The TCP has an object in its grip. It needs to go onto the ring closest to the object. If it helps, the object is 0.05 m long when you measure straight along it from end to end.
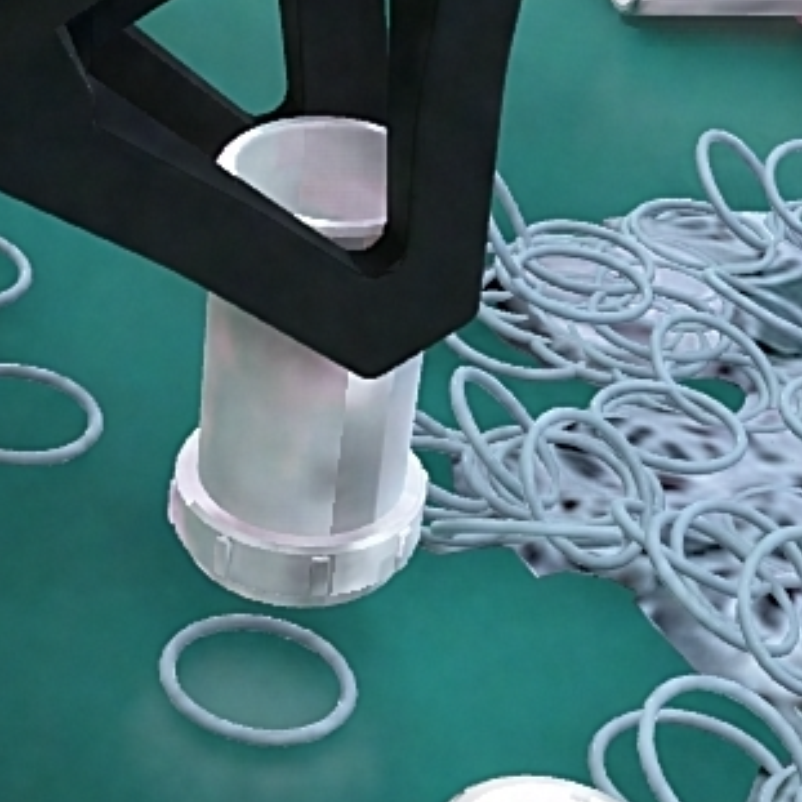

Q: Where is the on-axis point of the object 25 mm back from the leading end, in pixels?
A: [311, 369]
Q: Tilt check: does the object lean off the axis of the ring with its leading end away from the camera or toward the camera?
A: away
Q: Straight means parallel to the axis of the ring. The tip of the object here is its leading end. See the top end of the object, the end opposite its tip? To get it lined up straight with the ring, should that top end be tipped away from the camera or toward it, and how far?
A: Away from the camera, 4 degrees.
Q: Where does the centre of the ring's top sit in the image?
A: [259, 673]
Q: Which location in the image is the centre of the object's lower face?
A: [294, 541]
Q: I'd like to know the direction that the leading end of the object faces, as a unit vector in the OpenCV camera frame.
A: [-0.04, 0.73, 0.68]
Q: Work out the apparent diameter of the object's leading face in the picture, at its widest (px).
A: 218
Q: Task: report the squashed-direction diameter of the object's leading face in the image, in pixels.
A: 135
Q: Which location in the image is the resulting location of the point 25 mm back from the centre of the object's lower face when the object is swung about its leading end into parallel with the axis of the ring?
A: [330, 363]
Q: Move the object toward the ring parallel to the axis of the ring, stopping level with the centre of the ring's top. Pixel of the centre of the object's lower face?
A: [277, 619]
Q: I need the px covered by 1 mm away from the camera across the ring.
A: 5.0
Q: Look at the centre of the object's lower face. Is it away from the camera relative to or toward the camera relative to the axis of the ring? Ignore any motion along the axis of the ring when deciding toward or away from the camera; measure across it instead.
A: away
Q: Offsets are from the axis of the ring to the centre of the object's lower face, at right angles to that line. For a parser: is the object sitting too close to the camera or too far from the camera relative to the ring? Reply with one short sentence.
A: It is too far from the camera.
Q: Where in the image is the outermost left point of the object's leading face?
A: [185, 526]
